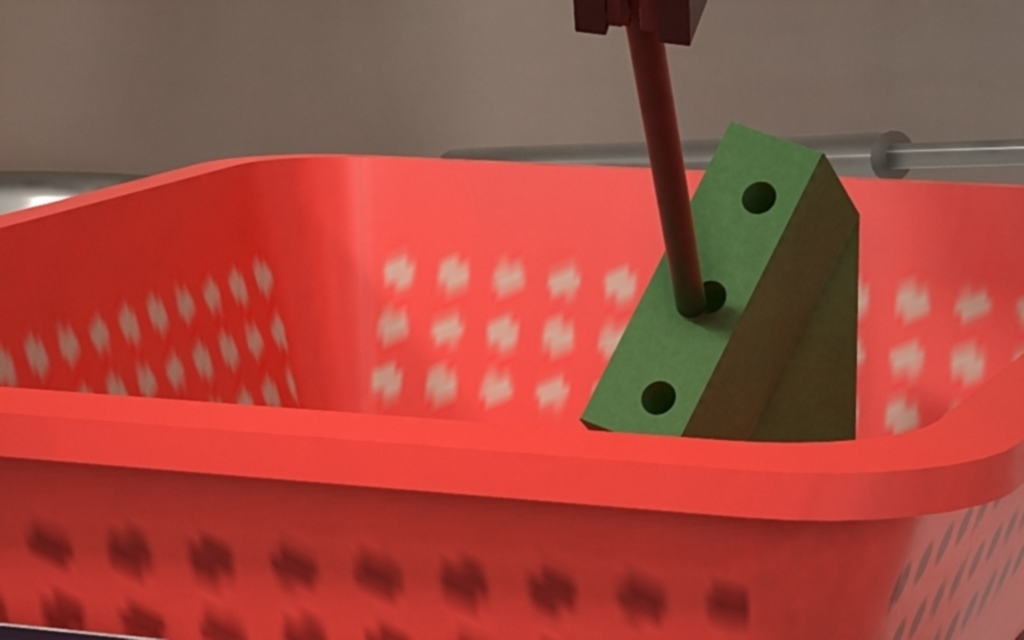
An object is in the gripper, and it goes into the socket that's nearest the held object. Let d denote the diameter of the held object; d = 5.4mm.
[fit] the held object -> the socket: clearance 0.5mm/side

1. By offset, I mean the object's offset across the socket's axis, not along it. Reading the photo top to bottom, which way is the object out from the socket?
Toward the bottom

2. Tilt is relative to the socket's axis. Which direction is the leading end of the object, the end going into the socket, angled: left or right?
left

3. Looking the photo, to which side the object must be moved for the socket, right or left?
Right

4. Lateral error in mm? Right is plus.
-3.1 mm

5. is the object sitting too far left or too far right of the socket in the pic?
too far left
